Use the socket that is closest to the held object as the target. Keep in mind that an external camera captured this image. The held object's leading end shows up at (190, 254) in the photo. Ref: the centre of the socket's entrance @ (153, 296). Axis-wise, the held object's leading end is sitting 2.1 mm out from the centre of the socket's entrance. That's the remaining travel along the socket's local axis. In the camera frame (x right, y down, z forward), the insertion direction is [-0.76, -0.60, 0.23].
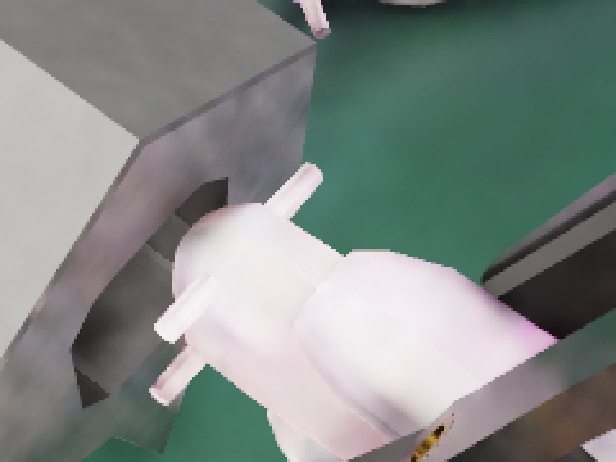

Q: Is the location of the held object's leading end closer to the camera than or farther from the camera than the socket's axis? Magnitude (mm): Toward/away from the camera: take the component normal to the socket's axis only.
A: 5 mm closer
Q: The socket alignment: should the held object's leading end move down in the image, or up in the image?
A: Down
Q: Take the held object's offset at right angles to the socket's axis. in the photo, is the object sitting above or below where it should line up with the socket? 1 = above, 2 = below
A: 1
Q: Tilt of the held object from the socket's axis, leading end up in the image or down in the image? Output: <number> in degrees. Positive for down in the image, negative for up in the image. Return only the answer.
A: +1
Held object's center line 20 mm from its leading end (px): (312, 340)
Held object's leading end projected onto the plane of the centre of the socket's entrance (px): (177, 245)
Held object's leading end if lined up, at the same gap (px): (165, 305)
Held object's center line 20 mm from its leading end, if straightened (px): (310, 343)
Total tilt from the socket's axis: 1 degree
